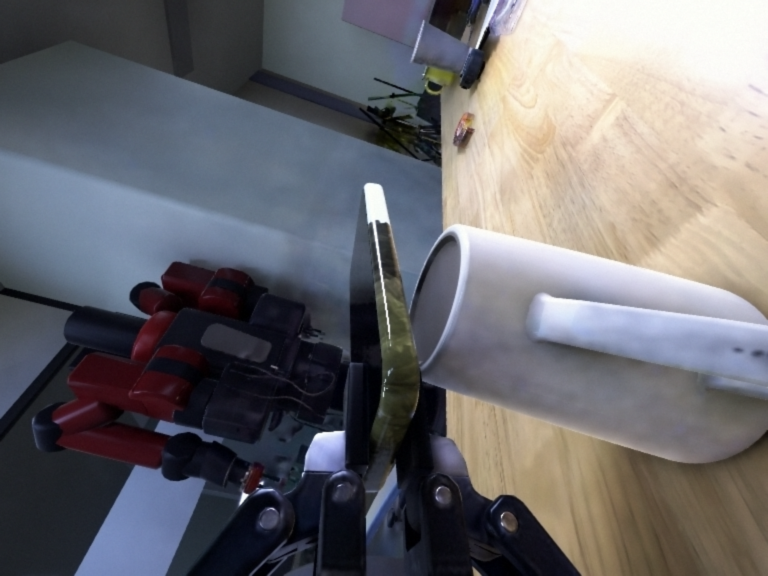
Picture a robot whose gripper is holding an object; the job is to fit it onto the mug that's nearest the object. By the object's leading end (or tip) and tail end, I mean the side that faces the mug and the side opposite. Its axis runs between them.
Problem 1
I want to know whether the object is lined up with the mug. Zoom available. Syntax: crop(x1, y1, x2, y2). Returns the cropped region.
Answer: crop(210, 90, 660, 540)
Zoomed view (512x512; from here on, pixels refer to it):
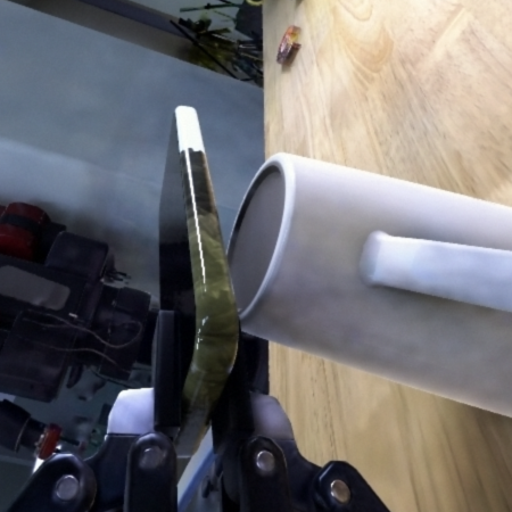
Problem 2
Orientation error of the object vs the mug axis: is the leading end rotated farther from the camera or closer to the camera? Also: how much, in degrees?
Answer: 2° farther
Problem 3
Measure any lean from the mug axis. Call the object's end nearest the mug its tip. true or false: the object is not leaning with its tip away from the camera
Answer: false
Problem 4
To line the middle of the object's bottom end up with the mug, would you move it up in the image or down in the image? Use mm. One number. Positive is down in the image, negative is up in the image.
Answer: -9.1
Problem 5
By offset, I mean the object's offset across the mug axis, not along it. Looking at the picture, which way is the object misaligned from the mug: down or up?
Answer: Down
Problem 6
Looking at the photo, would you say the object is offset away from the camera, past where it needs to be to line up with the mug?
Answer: Yes
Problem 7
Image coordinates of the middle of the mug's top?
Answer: (249,238)
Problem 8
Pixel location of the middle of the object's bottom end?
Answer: (197,246)
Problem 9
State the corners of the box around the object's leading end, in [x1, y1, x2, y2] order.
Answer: [177, 103, 249, 462]
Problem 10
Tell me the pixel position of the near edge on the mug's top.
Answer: (281,243)
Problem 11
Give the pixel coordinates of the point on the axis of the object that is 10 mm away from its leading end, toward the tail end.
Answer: (174,244)
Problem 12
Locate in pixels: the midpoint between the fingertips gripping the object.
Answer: (194,328)
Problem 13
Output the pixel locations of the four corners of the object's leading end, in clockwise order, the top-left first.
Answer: (197,103), (249,340), (196,462), (177,211)
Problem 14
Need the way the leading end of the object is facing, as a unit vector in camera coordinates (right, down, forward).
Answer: [0.98, 0.09, 0.18]
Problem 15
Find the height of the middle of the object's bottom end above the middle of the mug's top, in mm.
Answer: 14.9
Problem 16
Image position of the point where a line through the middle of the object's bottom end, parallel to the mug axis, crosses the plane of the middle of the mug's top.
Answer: (229,255)
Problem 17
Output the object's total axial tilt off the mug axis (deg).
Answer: 11
